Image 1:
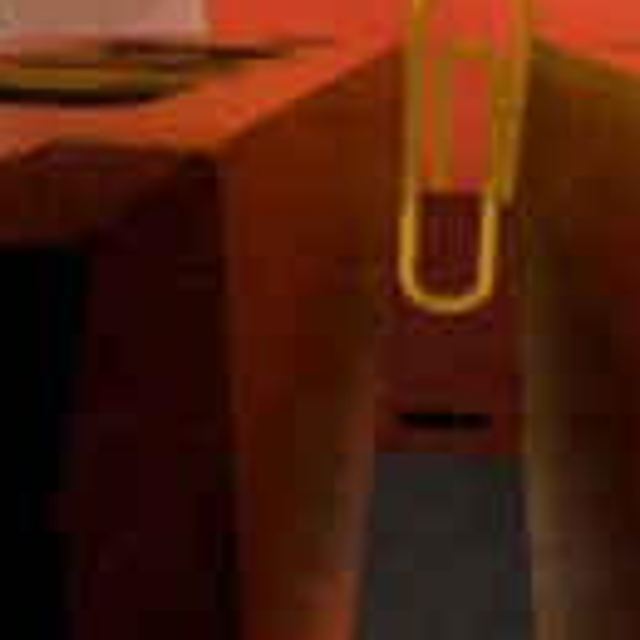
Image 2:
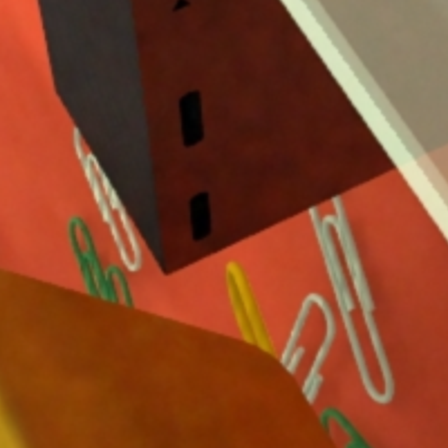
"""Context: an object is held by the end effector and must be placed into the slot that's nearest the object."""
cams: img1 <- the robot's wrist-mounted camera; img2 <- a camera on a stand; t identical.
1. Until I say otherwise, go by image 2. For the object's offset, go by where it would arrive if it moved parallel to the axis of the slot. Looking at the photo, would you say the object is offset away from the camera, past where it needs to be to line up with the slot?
No
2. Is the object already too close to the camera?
Yes
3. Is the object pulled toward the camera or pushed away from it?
pulled
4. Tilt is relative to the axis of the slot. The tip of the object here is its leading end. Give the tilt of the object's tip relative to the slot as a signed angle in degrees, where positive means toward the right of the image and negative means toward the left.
+10°
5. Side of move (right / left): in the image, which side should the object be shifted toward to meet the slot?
Right
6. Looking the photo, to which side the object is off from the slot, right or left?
Left
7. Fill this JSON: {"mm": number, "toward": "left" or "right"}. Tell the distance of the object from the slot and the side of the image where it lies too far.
{"mm": 4.3, "toward": "left"}
